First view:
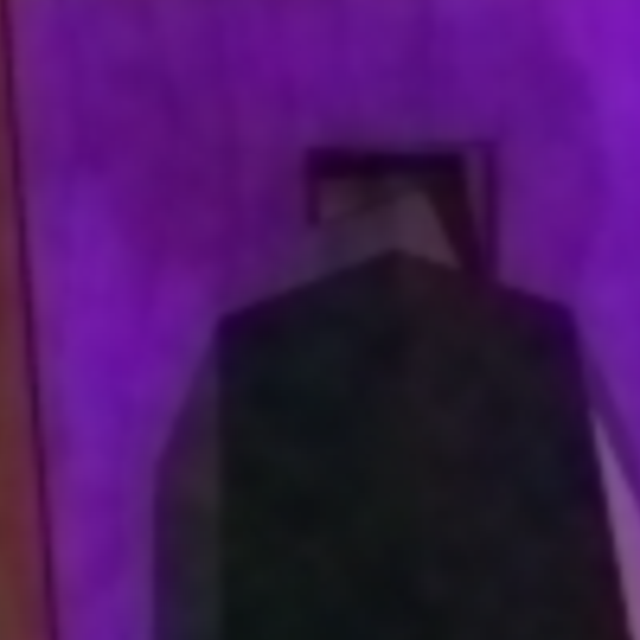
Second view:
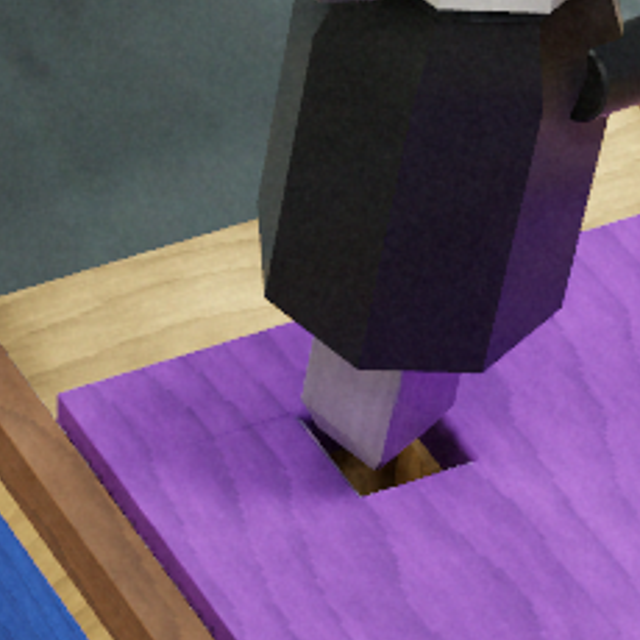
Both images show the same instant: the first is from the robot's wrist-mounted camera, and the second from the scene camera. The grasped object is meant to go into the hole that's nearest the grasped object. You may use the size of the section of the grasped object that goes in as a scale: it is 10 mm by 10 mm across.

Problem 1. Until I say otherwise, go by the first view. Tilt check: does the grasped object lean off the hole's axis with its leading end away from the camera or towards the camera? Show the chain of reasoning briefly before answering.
Leading end at [378, 250]
30 mm back along its center line: [401, 514]
If it were straight, that would be at [398, 423]
The difference has a component of 94.9 px away from the camera
At about 16.39 px/mm, that's 94.9 / 16.39 = 5.8 mm
Its tail end leans asin(5.8 / 30) = 11° that way, so its leading end points towards the camera
=> towards

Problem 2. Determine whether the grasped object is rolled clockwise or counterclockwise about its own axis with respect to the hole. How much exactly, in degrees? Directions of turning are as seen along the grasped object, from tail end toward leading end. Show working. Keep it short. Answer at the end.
Across its leading end, its midline runs from [320, 273] to [436, 227]
Matched to the hole, that would run from [315, 252] to [441, 248]
So it's rolled about 22° counterclockwise
=> counterclockwise, 22°

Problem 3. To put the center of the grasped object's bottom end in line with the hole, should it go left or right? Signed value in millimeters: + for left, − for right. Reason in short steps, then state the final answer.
Leading end at [378, 250], hole at [403, 239]
Gap along the axis ≈ 1.6 mm
Pushed straight in, it lands at [377, 243]
Its miss has a component of 26.5 px left
Scale that way ≈ 15.4 px/mm
Offset = 26.5 / 15.4 = 1.7 mm
=> -1.7

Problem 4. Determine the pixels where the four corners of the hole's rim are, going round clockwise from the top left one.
[310, 155], [493, 148], [494, 321], [316, 327]

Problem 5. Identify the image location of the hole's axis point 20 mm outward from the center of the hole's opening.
[419, 346]

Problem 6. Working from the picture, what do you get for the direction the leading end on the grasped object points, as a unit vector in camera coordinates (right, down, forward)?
[-0.04, -0.60, 0.80]

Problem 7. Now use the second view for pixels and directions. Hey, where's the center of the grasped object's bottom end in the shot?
[371, 429]

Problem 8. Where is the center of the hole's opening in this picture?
[386, 435]

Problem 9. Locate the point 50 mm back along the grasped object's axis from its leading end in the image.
[451, 57]

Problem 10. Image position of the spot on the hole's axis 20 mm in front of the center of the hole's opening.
[396, 264]

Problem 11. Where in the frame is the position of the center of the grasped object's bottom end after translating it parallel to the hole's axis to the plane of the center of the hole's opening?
[370, 441]
